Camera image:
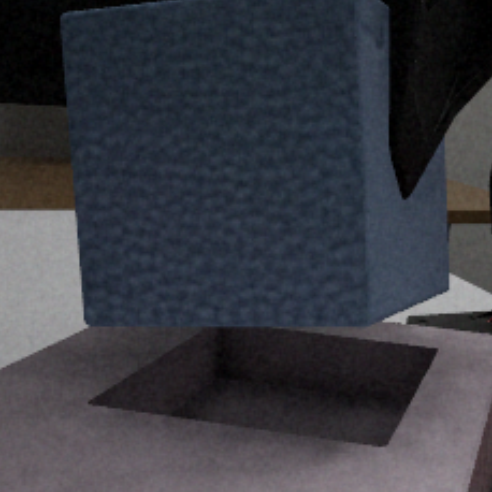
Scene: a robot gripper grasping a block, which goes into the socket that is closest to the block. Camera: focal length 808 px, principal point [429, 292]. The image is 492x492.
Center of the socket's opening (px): [286, 372]

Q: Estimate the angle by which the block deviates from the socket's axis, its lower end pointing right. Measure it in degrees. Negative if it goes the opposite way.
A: 5

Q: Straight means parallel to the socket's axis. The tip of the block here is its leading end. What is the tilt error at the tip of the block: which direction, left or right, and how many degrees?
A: Right, 5°
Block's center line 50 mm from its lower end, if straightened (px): [296, 55]
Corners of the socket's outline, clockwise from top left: [84, 403], [217, 320], [439, 348], [386, 447]

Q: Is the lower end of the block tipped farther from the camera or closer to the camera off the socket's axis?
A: Closer
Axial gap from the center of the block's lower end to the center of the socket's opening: 14.1 mm

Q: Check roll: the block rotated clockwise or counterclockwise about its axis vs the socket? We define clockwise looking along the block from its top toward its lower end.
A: Clockwise
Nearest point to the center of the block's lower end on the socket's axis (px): [288, 307]
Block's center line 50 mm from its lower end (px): [274, 59]
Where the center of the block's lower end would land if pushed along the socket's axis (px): [286, 372]

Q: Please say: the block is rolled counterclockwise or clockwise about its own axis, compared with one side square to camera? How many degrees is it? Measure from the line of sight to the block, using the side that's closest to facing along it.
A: Clockwise, 25°
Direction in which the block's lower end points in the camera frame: [0.04, 0.99, 0.10]
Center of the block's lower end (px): [288, 307]
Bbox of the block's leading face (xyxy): [81, 291, 451, 328]
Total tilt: 11°
